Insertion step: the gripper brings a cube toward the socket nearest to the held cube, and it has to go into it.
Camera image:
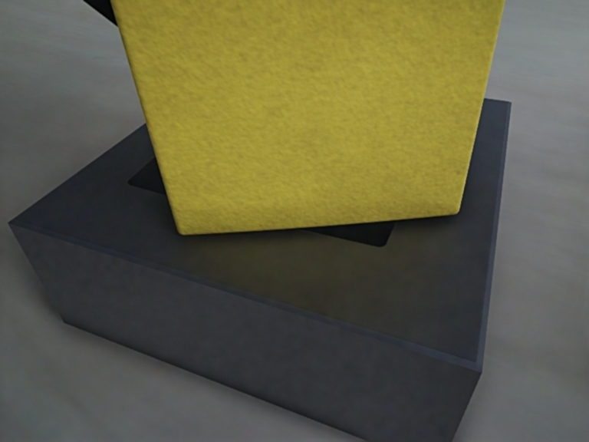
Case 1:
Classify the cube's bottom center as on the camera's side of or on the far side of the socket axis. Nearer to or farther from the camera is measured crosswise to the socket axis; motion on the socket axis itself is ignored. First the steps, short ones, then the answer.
Bottom at (307, 153), socket at (296, 144)
Gap along the axis ≈ 0.7 mm
Pushed straight in, it lands at (307, 156)
Its miss has a component of 11.8 px towards the camera
Scale that way ≈ 1.92 px/mm
Offset = 11.8 / 1.92 = 6.1 mm
So: camera's side
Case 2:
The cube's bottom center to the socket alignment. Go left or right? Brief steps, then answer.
Bottom at (307, 153), socket at (296, 144)
Gap along the axis ≈ 0.7 mm
Pushed straight in, it lands at (307, 156)
Its miss has a component of 10.7 px right
Scale that way ≈ 3.69 px/mm
Offset = 10.7 / 3.69 = 2.9 mm
So: left
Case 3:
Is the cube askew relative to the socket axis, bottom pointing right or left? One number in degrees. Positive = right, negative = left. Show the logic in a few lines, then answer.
Bottom at (307, 153)
30 mm back along its center line: (304, 37)
If it were straight, that would be at (306, 37)
The difference has a component of 2.0 px left
At about 4.5 px/mm, that's 2.0 / 4.5 = 0.4 mm
Its tail end leans asin(0.4 / 30) = 1° that way, so its bottom points right
So: +1
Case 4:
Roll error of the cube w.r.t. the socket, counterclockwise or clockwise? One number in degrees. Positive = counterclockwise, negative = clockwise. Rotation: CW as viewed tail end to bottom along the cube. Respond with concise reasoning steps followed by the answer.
Across its bottom, its midline runs from (189, 162) to (423, 145)
Matched to the socket, that would run from (206, 135) to (427, 175)
So it's rolled about 26° counterclockwise
So: +26
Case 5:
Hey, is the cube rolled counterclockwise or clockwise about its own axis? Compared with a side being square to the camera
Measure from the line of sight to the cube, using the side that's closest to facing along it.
counterclockwise
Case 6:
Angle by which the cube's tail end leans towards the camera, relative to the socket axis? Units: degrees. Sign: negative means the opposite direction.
0
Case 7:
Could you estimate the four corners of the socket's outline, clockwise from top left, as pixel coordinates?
(121, 184), (244, 82), (439, 111), (387, 251)
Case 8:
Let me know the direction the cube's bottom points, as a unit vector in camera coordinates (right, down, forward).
[0.04, 0.77, 0.64]
